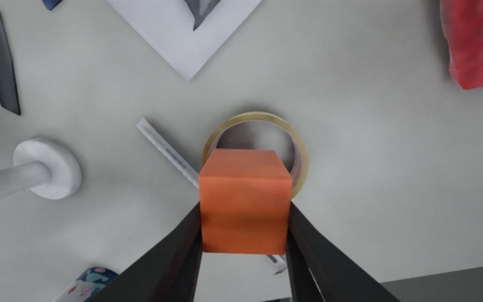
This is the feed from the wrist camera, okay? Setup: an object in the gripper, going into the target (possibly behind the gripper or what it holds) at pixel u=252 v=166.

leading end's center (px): (243, 178)
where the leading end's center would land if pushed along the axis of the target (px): (244, 176)
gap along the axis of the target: 0.37 cm
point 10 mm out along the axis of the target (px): (251, 171)
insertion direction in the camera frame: [0.12, -0.29, 0.95]

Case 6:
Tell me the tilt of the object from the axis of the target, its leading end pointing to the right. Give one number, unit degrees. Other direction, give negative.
-6
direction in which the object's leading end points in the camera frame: [0.02, -0.29, 0.96]

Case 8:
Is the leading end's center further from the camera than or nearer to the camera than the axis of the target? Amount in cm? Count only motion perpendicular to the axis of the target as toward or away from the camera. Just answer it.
1.02 cm further
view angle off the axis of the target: 22°
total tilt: 6°
